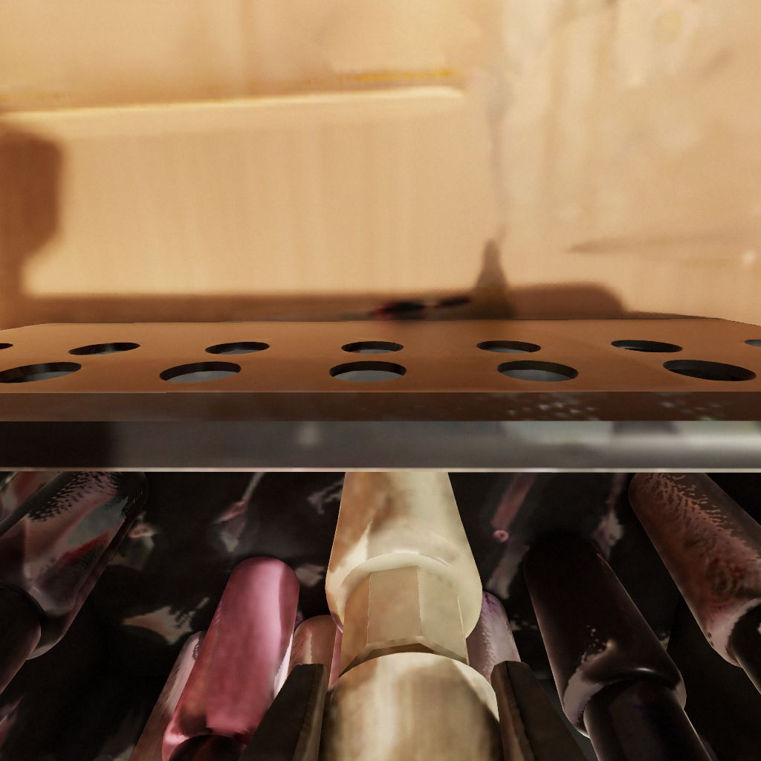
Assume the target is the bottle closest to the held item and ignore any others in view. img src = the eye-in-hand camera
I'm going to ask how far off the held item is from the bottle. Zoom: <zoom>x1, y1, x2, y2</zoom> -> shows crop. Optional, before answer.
<zoom>270, 471, 560, 761</zoom>
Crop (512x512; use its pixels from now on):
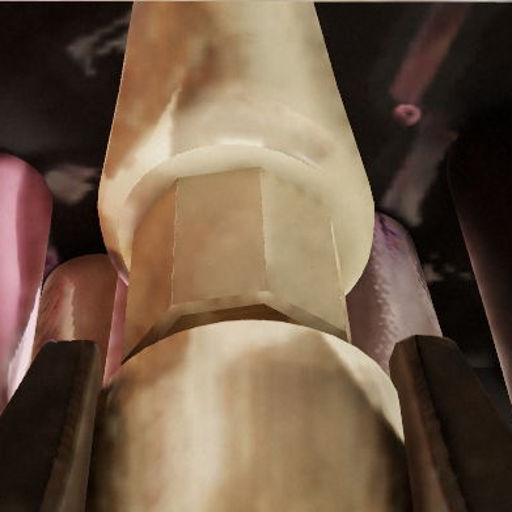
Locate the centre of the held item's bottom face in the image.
[245, 418]
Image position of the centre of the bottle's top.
[241, 381]
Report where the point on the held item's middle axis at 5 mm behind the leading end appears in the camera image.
[247, 474]
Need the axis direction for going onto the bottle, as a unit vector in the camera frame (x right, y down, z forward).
[0.02, -0.38, 0.92]
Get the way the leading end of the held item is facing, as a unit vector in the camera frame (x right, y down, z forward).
[0.02, -0.42, 0.91]
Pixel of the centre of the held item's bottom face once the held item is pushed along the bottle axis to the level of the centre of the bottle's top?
[244, 382]
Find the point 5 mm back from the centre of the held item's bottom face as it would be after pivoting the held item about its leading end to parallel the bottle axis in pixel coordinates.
[247, 472]
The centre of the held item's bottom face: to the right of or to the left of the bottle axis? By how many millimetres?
Right, 0.3 mm
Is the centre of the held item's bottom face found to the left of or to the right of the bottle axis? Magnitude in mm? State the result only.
Right, 0.3 mm
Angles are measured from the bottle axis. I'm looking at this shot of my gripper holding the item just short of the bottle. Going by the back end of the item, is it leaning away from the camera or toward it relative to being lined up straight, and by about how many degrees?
Away from the camera, 3°
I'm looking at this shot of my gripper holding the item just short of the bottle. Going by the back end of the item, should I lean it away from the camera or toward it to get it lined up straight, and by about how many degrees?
Toward the camera, 3°
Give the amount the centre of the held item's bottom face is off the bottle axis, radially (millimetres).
0.3 mm
